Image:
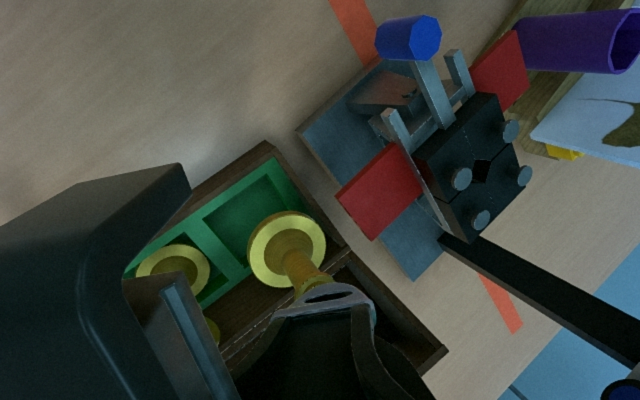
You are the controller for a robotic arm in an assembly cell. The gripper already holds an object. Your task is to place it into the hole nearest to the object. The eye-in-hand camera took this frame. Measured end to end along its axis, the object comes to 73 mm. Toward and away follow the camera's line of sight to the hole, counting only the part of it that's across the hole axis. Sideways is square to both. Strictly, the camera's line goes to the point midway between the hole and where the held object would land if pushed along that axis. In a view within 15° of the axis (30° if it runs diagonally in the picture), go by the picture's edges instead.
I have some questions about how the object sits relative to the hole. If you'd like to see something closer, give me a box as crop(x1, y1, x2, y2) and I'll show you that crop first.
crop(150, 120, 360, 330)
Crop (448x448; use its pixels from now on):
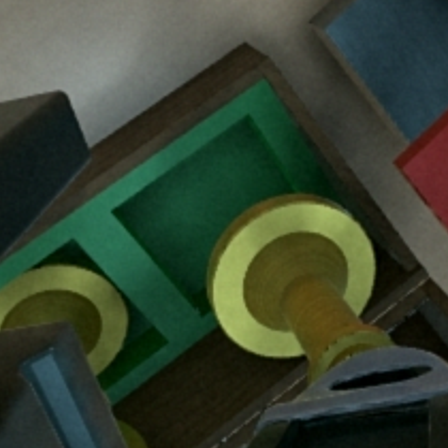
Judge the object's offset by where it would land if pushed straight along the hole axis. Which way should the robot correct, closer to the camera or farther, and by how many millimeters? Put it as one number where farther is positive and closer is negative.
-3.3 mm
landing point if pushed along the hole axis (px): (245, 216)
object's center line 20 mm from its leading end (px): (315, 310)
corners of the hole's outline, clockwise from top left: (108, 211), (249, 111), (324, 226), (201, 318)
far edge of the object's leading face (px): (330, 326)
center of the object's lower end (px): (289, 271)
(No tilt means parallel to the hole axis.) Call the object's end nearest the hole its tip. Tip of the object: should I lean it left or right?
Left.
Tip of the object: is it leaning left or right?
Right.
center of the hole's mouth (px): (224, 219)
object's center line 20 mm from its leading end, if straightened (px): (323, 313)
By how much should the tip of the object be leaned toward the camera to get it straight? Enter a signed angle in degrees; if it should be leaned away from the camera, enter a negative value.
5.5°
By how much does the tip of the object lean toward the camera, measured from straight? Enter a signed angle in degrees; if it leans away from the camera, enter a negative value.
-5.5°
